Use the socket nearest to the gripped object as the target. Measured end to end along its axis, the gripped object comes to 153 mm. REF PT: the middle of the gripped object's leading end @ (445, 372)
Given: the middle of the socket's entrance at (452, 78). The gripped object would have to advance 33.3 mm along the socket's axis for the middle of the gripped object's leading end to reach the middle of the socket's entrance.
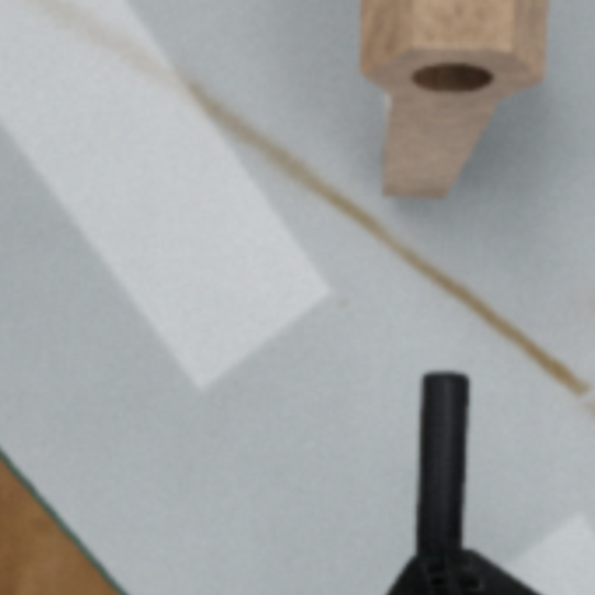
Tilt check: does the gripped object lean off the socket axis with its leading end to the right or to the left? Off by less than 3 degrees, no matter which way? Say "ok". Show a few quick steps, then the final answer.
Leading end at (445, 372)
10 mm back along its center line: (442, 458)
If it were straight, that would be at (442, 458)
The difference has a component of 0.3 px to the left
At about 8.31 px/mm, that's 0.3 / 8.31 = 0.0 mm
Its tail end leans asin(0.0 / 10) = 0° that way
Answer: ok
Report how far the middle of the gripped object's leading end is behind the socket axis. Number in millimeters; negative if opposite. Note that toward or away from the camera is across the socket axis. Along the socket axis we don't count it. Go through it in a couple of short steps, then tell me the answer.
Leading end at (445, 372), socket at (452, 78)
Gap along the axis ≈ 33.3 mm
Pushed straight in, it lands at (457, 71)
Its miss has a component of 7.3 px toward the viewer
Scale that way ≈ 3.08 px/mm
Offset = 7.3 / 3.08 = 2.4 mm
Answer: -2.4
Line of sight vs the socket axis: 72 degrees
